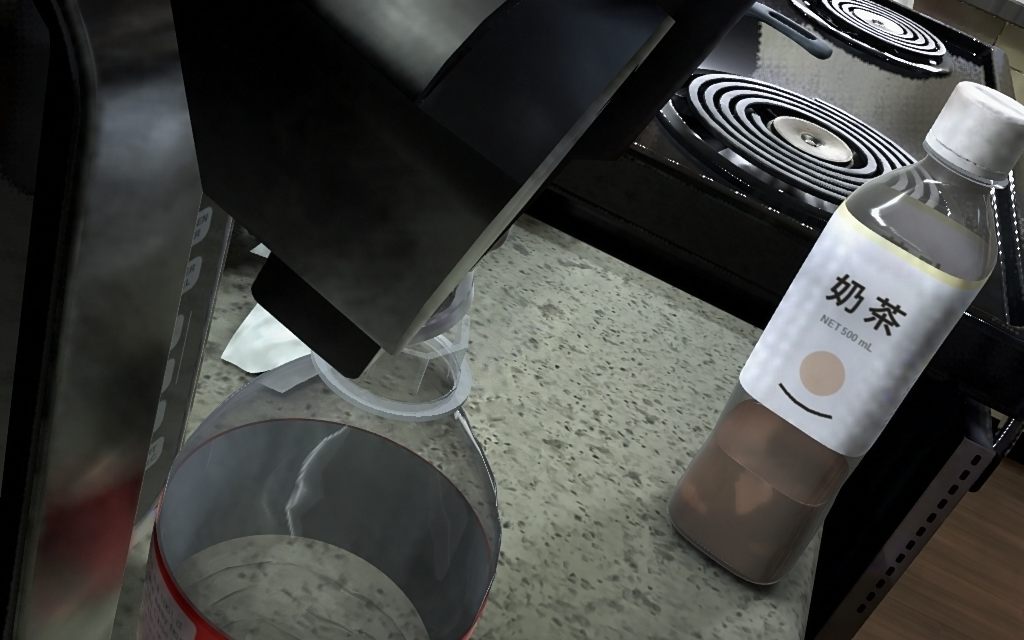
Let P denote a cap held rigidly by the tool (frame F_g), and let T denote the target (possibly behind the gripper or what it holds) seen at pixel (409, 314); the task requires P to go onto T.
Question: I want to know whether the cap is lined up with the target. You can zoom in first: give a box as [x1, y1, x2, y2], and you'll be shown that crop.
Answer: [170, 170, 490, 490]
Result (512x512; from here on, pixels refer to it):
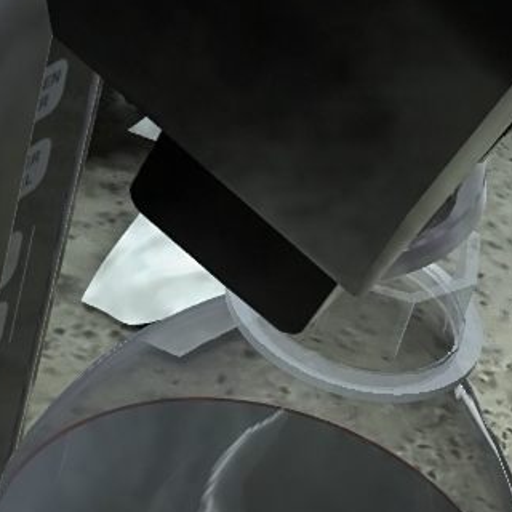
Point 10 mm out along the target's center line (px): (409, 156)
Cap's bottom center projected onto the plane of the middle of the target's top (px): (334, 239)
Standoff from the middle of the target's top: 5.9 mm

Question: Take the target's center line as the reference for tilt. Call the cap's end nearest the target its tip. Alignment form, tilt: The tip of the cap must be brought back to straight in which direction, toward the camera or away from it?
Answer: The tip must be brought back 11° toward the camera.

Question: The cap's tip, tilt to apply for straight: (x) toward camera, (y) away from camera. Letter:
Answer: x
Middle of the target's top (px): (383, 231)

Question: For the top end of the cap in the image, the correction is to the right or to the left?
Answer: right
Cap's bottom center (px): (349, 194)
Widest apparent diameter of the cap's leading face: 275 px
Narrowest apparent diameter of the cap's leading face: 179 px

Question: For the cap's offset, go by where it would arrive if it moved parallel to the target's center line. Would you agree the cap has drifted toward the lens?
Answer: Yes

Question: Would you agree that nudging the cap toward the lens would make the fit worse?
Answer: Yes
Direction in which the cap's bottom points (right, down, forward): [-0.03, 0.73, 0.68]
